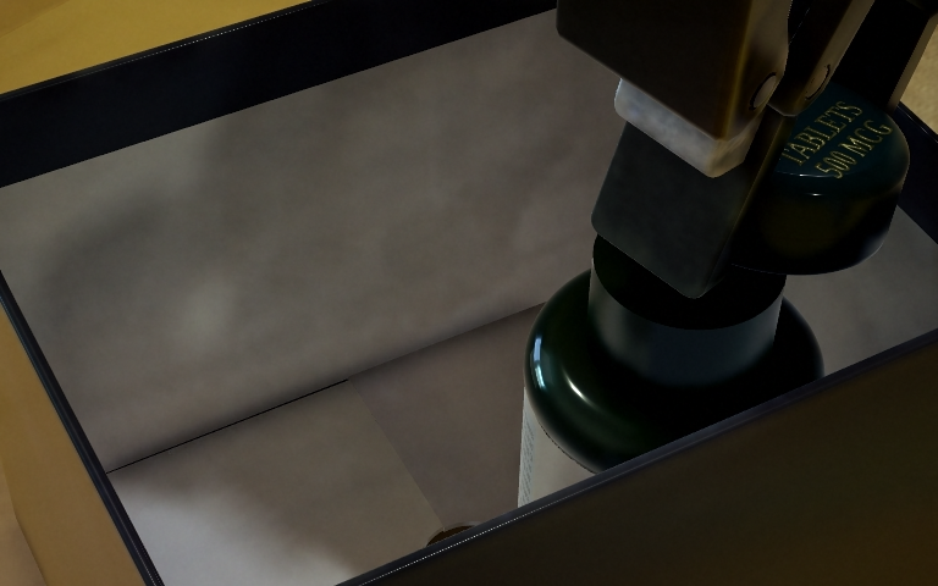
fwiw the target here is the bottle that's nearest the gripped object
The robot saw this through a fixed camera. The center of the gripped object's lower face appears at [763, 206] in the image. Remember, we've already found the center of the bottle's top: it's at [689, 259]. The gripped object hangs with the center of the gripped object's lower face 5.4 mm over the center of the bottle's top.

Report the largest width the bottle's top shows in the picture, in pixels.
196
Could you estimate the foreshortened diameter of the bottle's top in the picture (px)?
134
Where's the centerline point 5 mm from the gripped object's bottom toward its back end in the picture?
[770, 179]
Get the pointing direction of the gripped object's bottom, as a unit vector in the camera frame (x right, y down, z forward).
[-0.12, 0.81, 0.58]
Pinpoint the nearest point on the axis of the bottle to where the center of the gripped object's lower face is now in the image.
[693, 234]
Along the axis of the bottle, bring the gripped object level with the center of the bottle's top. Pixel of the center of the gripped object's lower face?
[759, 230]
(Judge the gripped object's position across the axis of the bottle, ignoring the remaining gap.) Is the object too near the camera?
No
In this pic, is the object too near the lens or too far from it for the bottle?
Too far
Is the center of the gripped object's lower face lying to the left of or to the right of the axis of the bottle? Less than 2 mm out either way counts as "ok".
Right
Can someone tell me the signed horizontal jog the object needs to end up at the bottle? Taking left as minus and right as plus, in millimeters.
-10.1 mm
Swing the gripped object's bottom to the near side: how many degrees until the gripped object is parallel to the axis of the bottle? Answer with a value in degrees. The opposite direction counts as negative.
-11
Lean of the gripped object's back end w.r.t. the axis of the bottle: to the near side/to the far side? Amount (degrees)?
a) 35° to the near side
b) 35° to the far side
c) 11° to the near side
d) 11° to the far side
d
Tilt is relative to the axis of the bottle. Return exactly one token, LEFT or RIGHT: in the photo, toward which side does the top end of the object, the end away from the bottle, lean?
RIGHT
